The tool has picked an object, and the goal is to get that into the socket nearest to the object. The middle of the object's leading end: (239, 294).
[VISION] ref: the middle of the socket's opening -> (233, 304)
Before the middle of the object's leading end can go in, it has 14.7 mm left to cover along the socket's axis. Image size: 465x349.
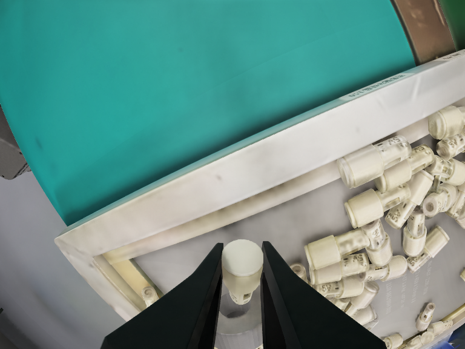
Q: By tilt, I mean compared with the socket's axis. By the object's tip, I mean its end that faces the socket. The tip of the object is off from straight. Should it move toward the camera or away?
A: toward

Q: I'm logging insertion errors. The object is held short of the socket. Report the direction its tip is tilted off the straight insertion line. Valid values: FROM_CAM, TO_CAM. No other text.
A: FROM_CAM

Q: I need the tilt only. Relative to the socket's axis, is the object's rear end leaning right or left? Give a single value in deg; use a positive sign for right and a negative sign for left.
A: 4.9

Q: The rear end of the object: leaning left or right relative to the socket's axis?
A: Right

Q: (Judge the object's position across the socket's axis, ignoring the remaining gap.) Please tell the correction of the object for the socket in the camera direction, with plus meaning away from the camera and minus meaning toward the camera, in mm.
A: +4.8 mm
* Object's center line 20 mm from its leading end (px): (240, 279)
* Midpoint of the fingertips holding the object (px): (242, 252)
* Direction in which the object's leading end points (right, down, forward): [0.00, 0.77, 0.63]
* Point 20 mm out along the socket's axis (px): (228, 284)
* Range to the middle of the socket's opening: 16.0 cm
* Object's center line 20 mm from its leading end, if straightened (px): (235, 270)
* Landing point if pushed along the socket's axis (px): (242, 308)
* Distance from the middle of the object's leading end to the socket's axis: 7.1 mm
